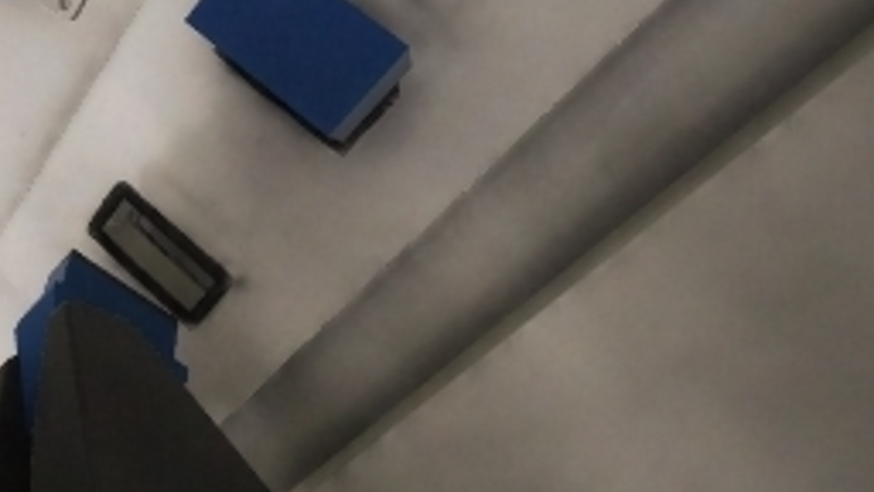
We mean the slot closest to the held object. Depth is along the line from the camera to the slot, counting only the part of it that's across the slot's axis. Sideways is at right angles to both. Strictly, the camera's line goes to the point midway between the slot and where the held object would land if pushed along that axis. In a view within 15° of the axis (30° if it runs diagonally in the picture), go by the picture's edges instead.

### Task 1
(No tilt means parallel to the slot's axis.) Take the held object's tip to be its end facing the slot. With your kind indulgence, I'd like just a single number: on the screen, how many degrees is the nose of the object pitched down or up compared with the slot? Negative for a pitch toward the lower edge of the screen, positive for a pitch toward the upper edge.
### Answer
+26°

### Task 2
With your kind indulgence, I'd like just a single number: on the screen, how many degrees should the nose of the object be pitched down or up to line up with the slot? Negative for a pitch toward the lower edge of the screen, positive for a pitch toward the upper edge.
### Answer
-26°

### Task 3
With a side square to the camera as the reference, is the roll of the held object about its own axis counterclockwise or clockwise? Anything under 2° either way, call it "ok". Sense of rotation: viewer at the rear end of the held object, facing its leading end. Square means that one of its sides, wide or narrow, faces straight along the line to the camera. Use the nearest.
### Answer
Clockwise

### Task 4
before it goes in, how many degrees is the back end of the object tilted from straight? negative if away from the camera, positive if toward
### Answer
+5°

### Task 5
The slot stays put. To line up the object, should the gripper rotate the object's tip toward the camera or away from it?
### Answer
Rotate the tip 5° toward the camera.

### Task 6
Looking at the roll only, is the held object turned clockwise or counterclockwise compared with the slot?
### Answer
Clockwise

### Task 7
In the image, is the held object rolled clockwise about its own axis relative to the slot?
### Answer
Yes

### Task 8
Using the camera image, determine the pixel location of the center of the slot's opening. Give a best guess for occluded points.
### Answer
(155, 255)

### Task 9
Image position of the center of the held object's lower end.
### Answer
(113, 297)

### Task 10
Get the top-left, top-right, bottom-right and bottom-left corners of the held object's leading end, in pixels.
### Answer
(73, 248), (179, 320), (151, 344), (48, 275)

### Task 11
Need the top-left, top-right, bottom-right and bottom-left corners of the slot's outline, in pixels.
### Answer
(123, 197), (216, 281), (187, 313), (99, 230)

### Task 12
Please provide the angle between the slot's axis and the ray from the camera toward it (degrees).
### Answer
31

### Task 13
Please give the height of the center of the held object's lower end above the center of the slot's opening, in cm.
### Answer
1.6

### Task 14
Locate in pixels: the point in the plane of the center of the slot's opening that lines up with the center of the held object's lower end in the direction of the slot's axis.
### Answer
(161, 266)

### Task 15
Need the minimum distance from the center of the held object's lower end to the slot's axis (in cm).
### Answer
0.2
